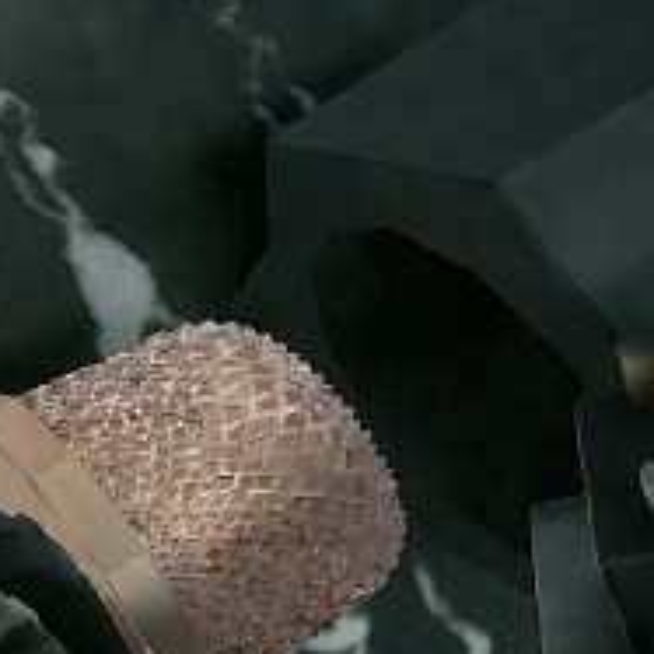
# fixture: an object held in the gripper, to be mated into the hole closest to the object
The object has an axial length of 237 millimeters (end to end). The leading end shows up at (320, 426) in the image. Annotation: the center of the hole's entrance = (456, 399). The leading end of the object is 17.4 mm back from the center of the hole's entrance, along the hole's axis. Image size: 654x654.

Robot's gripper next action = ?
Shift the object 5 mm down in the image and 9 mm away from the camera. Then slide it straight in.
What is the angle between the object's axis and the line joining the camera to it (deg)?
71°
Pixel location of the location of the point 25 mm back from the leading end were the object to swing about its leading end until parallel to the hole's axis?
(135, 535)
